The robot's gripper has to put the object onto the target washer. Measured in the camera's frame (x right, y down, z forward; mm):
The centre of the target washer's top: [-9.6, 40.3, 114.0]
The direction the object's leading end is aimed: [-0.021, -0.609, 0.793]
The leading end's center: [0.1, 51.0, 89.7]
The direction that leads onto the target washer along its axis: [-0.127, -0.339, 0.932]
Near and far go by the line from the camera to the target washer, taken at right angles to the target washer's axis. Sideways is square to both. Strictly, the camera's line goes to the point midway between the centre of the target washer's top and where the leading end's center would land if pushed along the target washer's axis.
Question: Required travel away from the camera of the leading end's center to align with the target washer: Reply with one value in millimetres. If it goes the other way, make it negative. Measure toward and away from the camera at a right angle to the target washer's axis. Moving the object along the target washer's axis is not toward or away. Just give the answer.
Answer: -2.3

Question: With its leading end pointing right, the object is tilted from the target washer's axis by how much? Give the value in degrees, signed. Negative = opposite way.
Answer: +7

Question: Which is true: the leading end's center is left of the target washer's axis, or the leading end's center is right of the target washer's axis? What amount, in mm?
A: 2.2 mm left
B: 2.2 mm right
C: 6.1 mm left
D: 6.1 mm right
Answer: D

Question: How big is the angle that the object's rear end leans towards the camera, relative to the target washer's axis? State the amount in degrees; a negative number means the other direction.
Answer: -17
